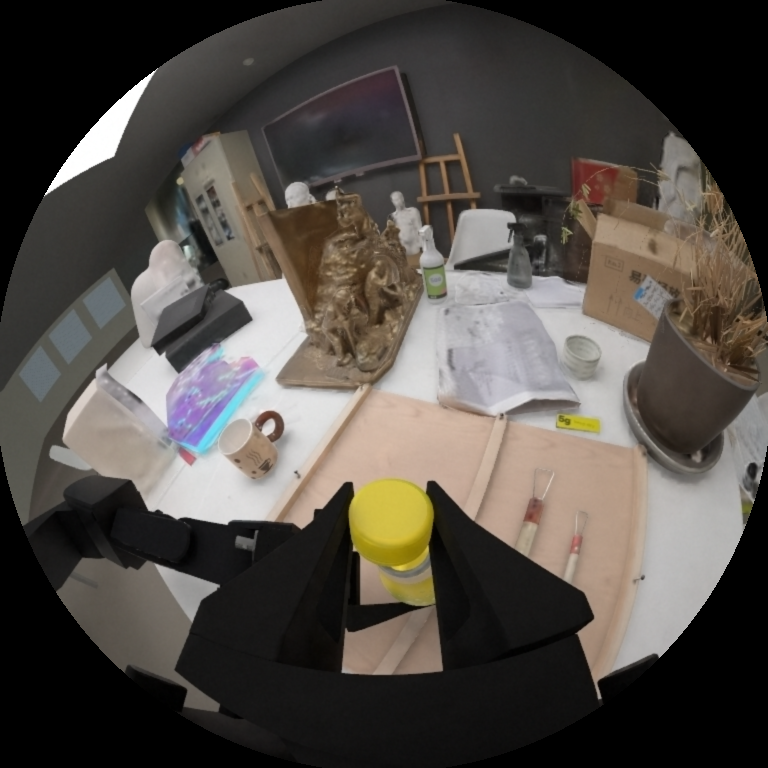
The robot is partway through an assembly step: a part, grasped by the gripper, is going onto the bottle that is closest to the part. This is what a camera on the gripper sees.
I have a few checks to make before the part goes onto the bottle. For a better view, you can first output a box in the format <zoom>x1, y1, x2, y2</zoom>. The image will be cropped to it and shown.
<zoom>340, 450, 490, 600</zoom>
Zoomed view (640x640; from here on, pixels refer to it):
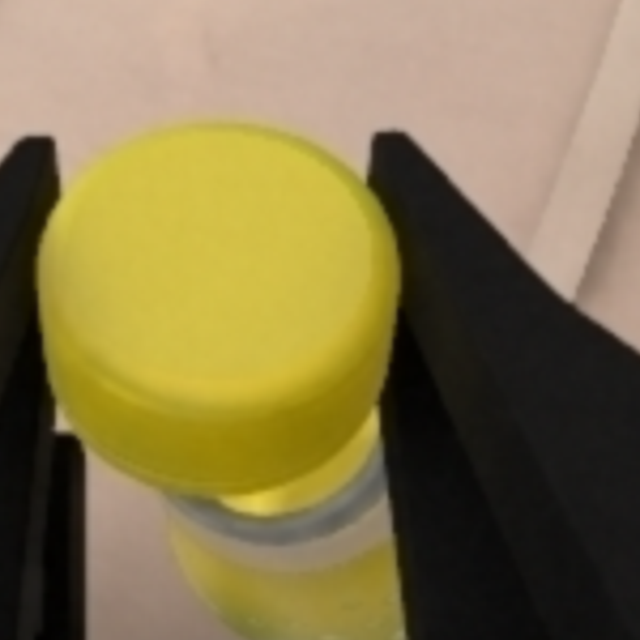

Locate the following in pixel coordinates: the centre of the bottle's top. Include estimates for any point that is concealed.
(266, 407)

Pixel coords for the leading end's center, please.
(217, 349)

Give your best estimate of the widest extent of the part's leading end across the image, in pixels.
338

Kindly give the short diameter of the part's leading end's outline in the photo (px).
283

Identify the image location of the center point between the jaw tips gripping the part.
(213, 182)

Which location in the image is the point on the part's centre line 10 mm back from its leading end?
(218, 296)

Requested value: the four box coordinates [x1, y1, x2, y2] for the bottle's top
[138, 286, 399, 532]

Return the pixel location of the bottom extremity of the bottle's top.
(269, 533)

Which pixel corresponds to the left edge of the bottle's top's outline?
(136, 412)

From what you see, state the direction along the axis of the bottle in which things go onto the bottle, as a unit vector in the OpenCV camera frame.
[0.23, 0.69, 0.69]

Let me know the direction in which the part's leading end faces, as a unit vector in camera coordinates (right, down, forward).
[0.01, 0.86, 0.51]

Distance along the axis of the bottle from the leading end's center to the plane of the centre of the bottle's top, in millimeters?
Hard to tell when looking along the axis: roughly 0 to 13 mm. A look from the side would settle it.

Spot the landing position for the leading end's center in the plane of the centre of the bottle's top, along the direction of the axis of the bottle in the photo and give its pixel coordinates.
(231, 364)

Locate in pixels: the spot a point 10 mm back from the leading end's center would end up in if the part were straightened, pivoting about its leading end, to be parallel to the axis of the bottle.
(192, 323)

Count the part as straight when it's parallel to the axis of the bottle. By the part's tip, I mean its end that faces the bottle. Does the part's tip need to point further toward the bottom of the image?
No

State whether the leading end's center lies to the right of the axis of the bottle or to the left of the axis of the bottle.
Left

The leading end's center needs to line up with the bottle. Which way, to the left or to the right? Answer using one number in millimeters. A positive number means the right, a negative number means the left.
3

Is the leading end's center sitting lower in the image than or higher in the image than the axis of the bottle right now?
Higher

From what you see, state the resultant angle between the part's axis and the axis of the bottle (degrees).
19.1
